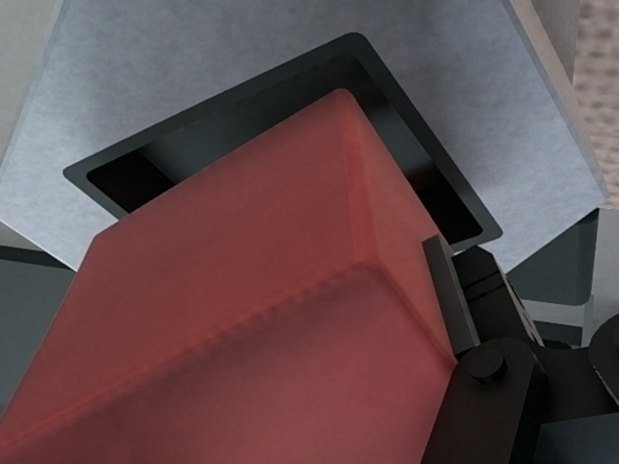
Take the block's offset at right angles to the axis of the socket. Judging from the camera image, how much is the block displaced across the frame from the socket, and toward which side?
1 mm toward the right
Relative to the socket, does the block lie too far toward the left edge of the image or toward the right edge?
It lies too far toward the right edge.
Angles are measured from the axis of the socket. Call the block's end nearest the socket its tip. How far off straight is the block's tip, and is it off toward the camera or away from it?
25.3°, away from the camera
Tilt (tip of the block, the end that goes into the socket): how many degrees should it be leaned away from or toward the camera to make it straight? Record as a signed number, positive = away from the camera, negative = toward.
-25.3°
